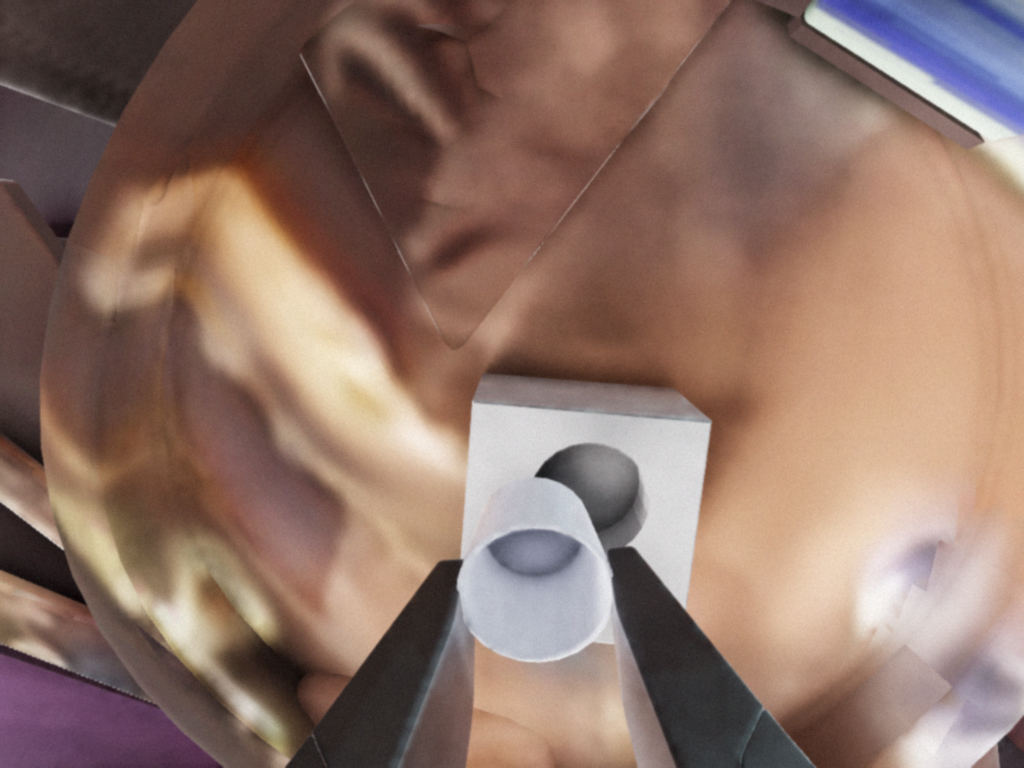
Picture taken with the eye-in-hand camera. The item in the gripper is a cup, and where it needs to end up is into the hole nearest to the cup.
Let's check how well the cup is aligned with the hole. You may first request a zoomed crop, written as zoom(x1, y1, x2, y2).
zoom(250, 230, 700, 680)
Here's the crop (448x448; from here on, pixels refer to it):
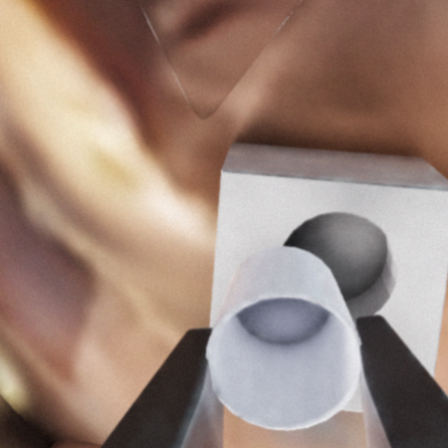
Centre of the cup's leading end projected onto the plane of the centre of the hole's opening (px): (281, 268)
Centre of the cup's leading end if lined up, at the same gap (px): (344, 297)
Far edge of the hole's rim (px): (345, 326)

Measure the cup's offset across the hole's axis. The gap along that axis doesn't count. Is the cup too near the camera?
Yes

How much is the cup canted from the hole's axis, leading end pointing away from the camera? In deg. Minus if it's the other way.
-7

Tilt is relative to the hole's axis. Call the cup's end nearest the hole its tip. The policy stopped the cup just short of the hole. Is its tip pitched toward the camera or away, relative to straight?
Its tip is pitched toward the camera.

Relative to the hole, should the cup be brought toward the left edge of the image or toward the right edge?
It should be brought toward the right edge.

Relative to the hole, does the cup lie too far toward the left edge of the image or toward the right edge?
It lies too far toward the left edge.
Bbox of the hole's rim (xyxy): [277, 211, 398, 326]
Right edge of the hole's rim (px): (397, 261)
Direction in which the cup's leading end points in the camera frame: [0.02, -0.28, 0.96]
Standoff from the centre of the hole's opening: 13.3 mm
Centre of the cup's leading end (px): (282, 295)
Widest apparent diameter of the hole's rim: 121 px
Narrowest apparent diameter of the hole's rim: 114 px
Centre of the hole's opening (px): (337, 270)
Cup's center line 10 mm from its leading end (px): (283, 327)
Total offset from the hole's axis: 10.1 mm
